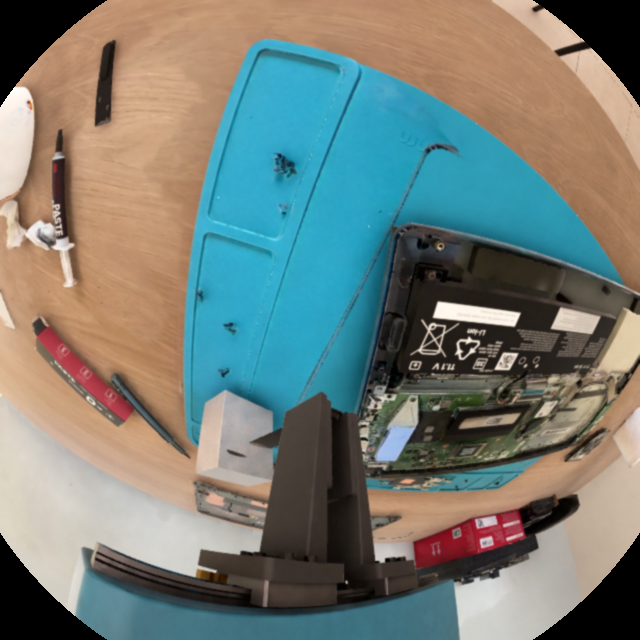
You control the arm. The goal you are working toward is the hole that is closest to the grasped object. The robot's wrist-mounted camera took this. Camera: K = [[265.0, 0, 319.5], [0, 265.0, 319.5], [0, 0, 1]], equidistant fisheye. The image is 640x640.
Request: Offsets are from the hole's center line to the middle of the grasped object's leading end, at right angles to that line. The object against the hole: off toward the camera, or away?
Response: toward the camera
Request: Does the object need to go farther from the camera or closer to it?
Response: Farther from the camera, by 1.9 mm.
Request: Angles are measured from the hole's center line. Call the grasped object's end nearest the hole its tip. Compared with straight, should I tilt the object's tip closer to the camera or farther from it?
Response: Closer to the camera.
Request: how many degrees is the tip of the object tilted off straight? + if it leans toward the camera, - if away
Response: -5°
